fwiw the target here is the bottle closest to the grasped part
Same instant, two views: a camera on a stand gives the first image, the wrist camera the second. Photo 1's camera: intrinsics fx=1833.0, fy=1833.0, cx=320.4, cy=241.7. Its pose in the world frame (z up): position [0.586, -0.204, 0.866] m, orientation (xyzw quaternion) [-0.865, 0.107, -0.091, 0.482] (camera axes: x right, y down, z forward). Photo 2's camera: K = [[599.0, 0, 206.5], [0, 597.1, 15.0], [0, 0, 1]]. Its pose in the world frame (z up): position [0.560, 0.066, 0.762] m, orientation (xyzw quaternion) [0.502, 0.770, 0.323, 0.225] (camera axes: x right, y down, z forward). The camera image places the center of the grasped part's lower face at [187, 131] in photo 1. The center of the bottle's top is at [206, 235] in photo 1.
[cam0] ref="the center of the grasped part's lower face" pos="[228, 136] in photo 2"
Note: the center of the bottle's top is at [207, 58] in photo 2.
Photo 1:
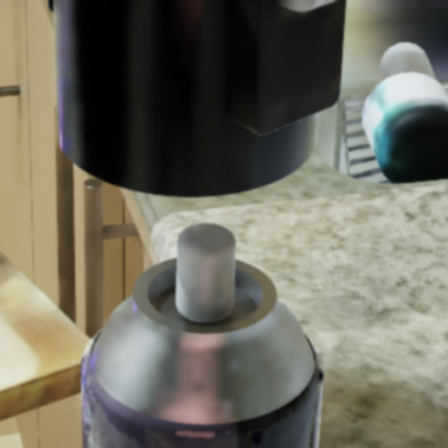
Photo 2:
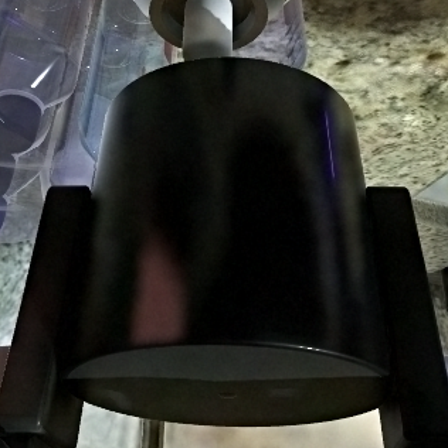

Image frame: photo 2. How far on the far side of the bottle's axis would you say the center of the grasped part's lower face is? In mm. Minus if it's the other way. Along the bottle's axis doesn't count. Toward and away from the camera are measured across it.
-1.6

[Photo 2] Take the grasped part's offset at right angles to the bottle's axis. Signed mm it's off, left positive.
-4.9 mm

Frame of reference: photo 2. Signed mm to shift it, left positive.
4.9 mm
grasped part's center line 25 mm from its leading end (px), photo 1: [189, 16]
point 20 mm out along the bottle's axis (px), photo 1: [208, 149]
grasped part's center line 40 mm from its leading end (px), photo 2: [227, 348]
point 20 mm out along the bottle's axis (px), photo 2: [205, 131]
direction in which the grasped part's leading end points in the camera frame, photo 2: [0.03, -0.72, 0.70]
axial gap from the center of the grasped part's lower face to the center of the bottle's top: 22.2 mm
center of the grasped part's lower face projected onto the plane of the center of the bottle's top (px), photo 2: [228, 54]
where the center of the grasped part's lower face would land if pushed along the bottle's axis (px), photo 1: [185, 227]

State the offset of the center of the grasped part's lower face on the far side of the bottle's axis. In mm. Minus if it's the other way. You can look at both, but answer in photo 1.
3.0

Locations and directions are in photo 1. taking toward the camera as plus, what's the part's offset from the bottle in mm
-3.0 mm

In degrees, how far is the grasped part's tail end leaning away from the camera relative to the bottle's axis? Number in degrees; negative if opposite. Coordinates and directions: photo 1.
-1
